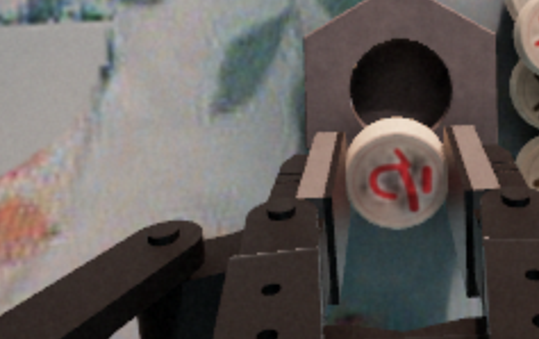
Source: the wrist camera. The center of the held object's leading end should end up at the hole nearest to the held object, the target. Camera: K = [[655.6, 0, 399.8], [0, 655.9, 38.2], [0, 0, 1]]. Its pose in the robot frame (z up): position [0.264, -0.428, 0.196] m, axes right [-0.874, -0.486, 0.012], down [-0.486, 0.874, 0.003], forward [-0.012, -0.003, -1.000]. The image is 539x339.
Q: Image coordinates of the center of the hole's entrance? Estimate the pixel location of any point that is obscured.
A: (400,90)
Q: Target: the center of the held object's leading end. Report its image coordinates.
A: (396,164)
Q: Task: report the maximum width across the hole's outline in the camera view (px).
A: 104
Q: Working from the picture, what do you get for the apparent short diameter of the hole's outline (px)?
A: 103
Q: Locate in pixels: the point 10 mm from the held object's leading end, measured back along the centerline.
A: (397,181)
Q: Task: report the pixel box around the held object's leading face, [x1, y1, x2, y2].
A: [346, 116, 446, 210]
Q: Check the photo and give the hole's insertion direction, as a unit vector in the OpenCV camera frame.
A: [-0.01, 0.00, 1.00]
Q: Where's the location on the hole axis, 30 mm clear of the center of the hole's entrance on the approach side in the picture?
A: (402,102)
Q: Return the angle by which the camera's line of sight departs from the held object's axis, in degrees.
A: 23
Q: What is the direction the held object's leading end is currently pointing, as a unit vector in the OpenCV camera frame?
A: [-0.02, -0.21, 0.98]
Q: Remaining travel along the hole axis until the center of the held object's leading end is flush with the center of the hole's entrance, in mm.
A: Unclear when looking along the axis: roughly 0 to 8 mm. A side view would help.
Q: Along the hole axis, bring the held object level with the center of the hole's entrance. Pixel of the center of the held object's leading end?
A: (396,160)
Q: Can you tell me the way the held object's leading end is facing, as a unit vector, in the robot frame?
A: [0.11, -0.18, -0.98]
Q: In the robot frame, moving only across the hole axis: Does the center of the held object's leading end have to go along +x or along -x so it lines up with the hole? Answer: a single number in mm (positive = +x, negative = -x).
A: +7.5
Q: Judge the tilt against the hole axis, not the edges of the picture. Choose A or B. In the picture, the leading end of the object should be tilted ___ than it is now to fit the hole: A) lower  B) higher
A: A
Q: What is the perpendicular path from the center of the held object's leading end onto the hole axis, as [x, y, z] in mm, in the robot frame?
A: [7.5, -15.8, 0.0]
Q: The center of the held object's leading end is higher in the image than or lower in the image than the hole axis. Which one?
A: lower
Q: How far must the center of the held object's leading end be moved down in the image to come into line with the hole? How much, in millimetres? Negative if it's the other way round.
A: -17.5
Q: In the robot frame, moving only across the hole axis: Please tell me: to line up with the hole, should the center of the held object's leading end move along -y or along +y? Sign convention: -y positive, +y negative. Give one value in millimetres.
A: +15.8
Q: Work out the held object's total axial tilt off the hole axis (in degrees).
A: 12
